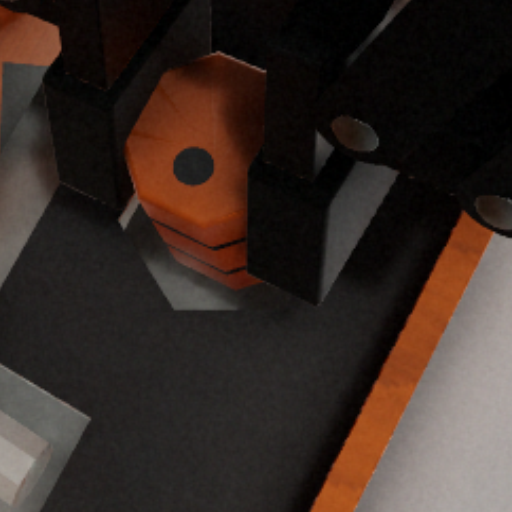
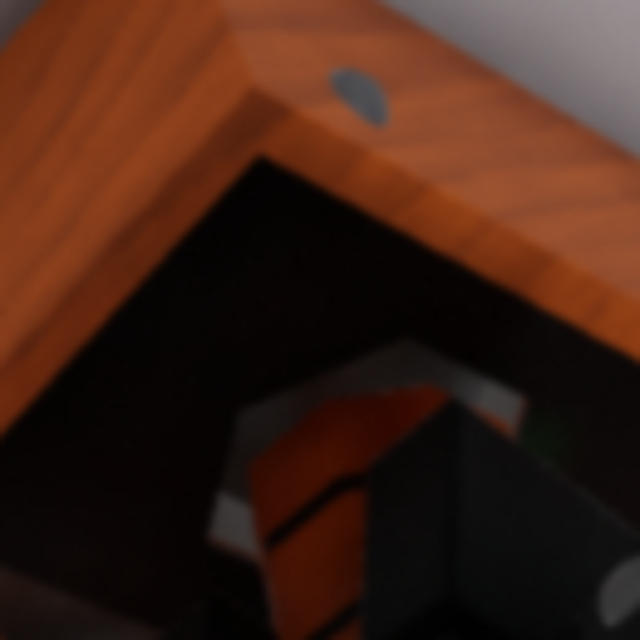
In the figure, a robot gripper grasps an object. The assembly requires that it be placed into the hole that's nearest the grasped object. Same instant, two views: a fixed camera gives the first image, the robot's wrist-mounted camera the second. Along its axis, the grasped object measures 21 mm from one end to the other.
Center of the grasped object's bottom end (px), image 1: (242, 210)
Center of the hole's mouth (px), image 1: (223, 217)
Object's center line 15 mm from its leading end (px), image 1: (219, 159)
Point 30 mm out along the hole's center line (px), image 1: (219, 131)
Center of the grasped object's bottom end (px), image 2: (377, 469)
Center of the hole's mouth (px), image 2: (368, 473)
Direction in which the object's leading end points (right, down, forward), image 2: [-0.18, -0.75, 0.64]
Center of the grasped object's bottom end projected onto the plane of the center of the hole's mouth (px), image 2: (369, 450)
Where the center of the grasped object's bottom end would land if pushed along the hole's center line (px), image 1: (242, 214)
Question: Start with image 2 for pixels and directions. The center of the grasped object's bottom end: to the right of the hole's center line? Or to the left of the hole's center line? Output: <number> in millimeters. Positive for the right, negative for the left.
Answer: 1
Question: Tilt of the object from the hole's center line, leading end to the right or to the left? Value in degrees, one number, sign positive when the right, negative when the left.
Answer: 7
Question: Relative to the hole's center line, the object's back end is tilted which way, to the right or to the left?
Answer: Left
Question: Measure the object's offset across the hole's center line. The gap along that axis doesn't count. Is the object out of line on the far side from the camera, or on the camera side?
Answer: On the camera side, 2 mm.
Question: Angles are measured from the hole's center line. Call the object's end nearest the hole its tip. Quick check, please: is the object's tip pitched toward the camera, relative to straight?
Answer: Yes
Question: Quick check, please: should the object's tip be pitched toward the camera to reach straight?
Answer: No
